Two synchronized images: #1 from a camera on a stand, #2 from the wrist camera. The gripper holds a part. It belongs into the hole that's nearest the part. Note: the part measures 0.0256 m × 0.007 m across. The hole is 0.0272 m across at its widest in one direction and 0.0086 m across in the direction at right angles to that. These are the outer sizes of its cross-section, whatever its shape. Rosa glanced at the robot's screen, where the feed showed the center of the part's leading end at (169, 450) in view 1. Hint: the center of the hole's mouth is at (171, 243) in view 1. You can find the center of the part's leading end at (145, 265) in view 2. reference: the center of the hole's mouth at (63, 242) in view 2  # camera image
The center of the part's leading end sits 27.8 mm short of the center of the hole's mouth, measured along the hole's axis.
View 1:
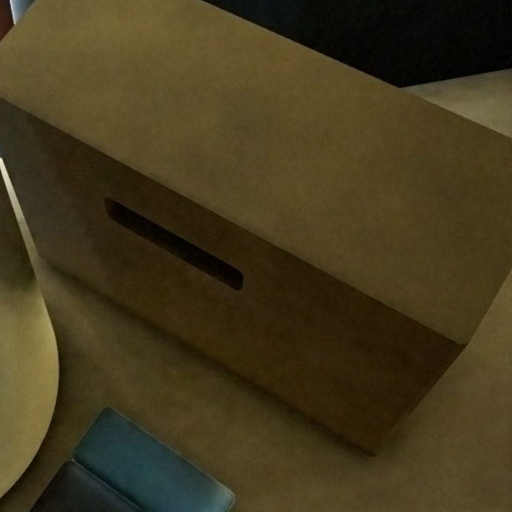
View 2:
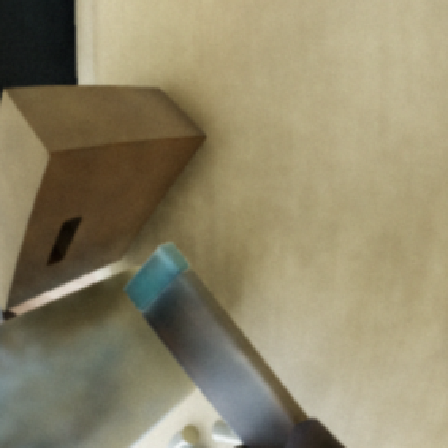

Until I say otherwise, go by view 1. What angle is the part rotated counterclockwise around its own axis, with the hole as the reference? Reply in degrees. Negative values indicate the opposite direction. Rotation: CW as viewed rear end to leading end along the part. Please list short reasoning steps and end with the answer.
Across its leading end, its midline runs from (105, 405) to (237, 497)
Matched to the hole, that would run from (106, 407) to (237, 495)
So it's rolled about 6° clockwise
=> -6
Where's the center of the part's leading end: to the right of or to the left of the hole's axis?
Right
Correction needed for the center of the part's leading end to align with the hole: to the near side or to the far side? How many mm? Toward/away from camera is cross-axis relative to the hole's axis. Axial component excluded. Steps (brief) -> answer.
View 1: leading end at (169, 450), hole at (171, 243)
View 2: leading end at (145, 265), hole at (63, 242)
Let g be the gap along the axis, d the offset away from view 1's camera, and s the offset to the right in view 1
s ≈ 18.8 mm
In view 1 it looks 27.9 mm out along the axis: 0.94 g + 0.35 d - 0.02 s = 27.9
In view 2 it looks 18.0 mm across the axis (right is positive): 0.7 d + 0.71 s = 18.0
Solving: g = 27.6 mm, d = 6.6 mm
=> Near side, 6.6 mm
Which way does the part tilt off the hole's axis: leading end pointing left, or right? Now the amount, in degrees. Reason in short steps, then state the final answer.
Leading end at (169, 450)
10 mm back along its center line: (135, 501)
If it were straight, that would be at (136, 501)
The difference has a component of 0.8 px left
At about 6.36 px/mm, that's 0.8 / 6.36 = 0.1 mm
Its rear end leans asin(0.1 / 10) = 1° that way, so its leading end points right
=> Right, 1 deg
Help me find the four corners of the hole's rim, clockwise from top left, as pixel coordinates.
(103, 194), (243, 272), (241, 293), (107, 217)
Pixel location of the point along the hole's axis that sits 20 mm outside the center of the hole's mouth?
(105, 338)
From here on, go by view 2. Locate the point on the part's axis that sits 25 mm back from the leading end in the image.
(191, 325)
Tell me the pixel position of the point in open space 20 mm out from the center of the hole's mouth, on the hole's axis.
(92, 285)
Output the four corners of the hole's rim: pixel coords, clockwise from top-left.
(63, 221), (83, 215), (63, 260), (45, 267)
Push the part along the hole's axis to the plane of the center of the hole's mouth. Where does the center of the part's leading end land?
(99, 205)
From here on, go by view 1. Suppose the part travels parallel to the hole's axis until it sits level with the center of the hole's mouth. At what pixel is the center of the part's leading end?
(257, 316)
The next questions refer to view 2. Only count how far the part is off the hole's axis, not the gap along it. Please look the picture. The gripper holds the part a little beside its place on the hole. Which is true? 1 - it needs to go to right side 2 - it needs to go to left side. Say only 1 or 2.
2
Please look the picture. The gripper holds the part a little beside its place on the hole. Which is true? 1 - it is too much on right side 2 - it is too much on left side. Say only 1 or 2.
1
